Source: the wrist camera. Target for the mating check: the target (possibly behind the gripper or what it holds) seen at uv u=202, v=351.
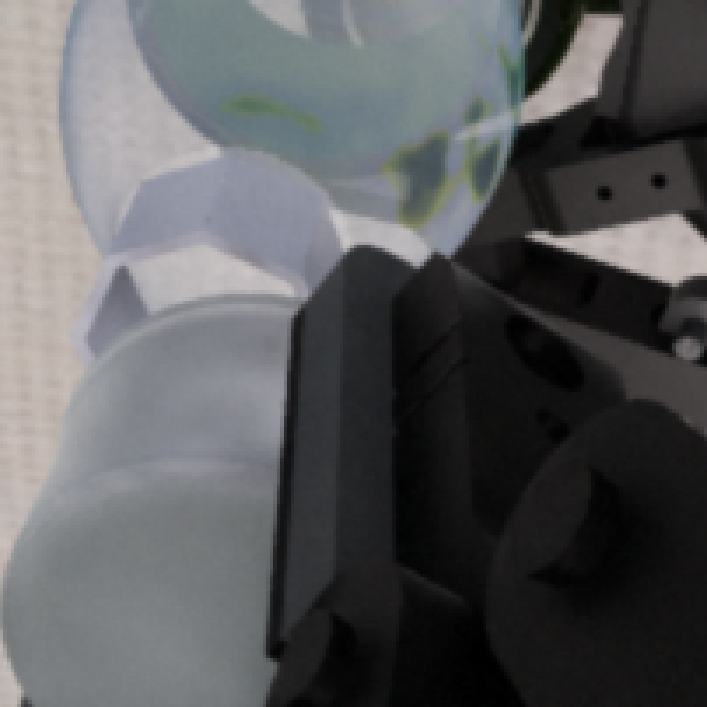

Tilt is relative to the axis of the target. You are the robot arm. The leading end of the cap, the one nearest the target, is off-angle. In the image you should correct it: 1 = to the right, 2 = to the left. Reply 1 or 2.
2
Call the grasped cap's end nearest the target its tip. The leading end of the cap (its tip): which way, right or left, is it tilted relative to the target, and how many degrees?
Right, 2°
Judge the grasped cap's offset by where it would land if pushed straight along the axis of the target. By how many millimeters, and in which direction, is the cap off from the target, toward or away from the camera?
10.9 mm toward the camera
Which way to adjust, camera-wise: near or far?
Far.
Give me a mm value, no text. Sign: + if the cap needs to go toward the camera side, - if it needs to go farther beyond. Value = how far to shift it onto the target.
-10.9
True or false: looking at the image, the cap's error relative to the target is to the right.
True
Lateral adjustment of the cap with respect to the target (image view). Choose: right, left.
Left
